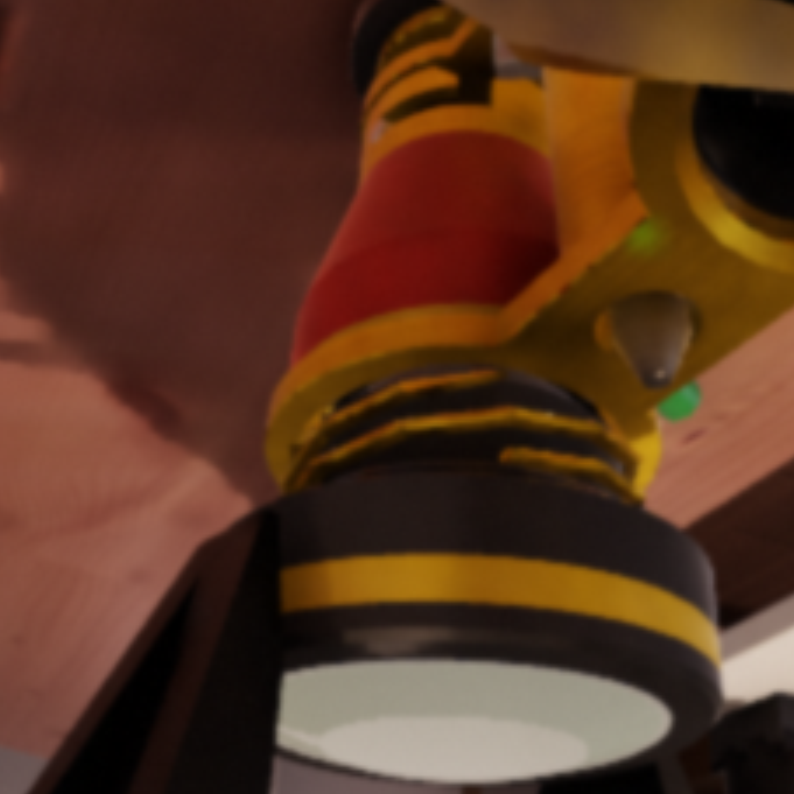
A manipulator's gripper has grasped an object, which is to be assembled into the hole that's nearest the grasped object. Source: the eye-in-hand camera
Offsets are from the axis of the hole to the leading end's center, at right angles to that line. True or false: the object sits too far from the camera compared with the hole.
False

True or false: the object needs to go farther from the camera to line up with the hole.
True
